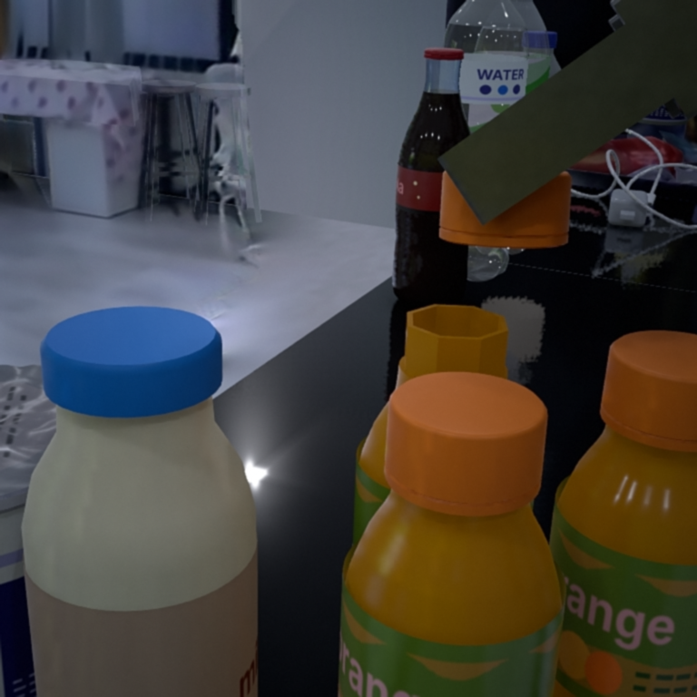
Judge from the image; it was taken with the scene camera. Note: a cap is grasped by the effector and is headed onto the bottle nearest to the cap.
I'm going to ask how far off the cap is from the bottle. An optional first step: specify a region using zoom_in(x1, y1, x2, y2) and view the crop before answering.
zoom_in(380, 160, 670, 450)
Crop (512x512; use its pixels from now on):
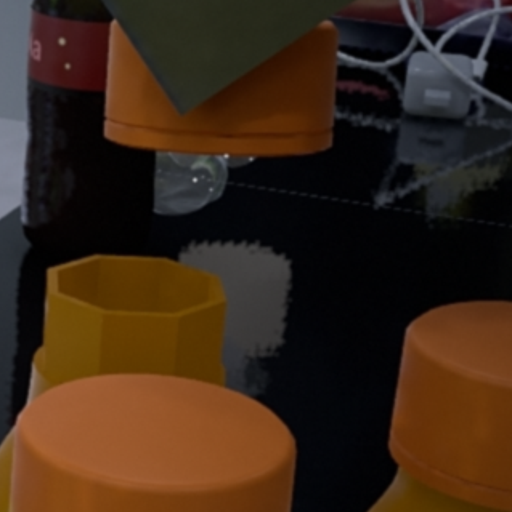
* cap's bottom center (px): (216, 142)
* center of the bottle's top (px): (135, 284)
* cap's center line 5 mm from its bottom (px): (219, 108)
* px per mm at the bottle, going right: 7.0
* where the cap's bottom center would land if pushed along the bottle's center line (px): (205, 268)
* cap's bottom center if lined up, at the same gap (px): (145, 155)

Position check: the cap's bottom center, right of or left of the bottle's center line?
right

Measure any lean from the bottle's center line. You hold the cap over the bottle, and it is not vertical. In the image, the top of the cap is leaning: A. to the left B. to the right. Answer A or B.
A

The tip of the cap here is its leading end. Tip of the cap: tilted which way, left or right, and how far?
2° to the right

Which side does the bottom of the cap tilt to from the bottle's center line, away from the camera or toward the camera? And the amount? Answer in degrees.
8° toward

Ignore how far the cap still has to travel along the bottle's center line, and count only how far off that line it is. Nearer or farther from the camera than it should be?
farther

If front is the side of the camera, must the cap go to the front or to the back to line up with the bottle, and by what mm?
To the front, 9.5 mm.
